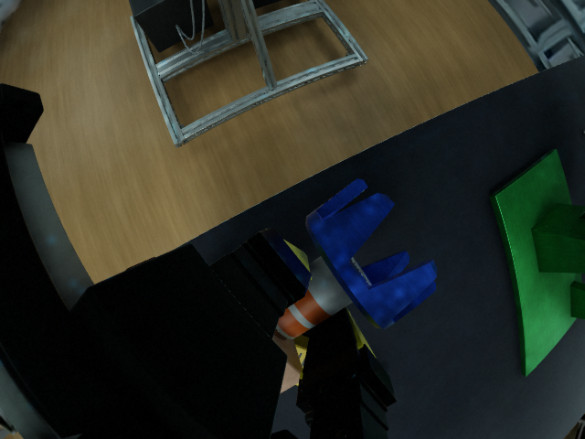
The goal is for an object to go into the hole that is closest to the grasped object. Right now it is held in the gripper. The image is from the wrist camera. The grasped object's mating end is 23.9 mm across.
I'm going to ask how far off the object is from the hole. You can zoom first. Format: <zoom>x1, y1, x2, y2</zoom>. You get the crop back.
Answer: <zoom>230, 220, 440, 430</zoom>
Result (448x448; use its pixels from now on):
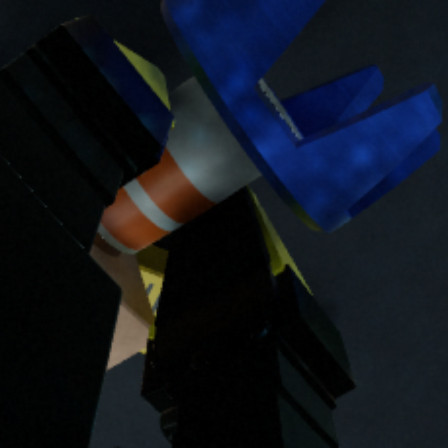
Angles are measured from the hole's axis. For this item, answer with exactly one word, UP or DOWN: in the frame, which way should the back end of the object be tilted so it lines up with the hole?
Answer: UP
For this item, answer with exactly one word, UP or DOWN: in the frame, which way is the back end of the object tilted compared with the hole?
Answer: DOWN
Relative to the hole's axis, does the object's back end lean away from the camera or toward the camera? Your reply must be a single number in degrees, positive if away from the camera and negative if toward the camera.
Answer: -9.9
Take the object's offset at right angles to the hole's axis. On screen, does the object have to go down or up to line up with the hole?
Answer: Up
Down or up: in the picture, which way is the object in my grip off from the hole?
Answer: down
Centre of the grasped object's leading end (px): [105, 205]
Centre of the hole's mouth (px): [81, 202]
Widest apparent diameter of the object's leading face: 113 px
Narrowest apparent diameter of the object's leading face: 43 px
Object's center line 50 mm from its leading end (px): [307, 68]
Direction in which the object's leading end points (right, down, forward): [-0.79, 0.59, 0.14]
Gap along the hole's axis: 4 mm
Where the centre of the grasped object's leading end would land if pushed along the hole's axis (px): [89, 216]
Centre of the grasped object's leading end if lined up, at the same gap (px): [97, 191]
